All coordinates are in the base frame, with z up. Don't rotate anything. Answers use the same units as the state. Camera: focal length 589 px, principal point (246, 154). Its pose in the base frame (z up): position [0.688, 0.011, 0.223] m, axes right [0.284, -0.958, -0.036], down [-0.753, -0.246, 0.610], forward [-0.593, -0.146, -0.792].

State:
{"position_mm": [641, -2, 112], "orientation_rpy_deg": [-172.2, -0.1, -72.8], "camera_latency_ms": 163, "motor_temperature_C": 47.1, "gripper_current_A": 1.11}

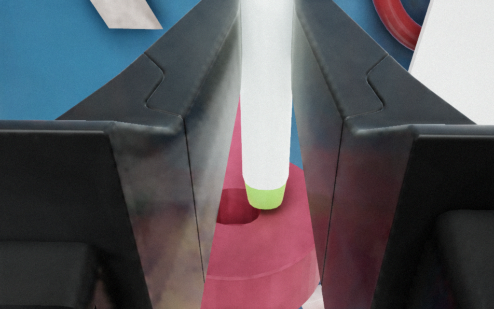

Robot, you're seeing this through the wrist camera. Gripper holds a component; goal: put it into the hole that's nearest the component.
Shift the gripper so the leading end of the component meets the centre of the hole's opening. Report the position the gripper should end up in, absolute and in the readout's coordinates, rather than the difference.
[636, 5, 112]
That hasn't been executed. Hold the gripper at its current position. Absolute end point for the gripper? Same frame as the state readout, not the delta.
[641, -2, 112]
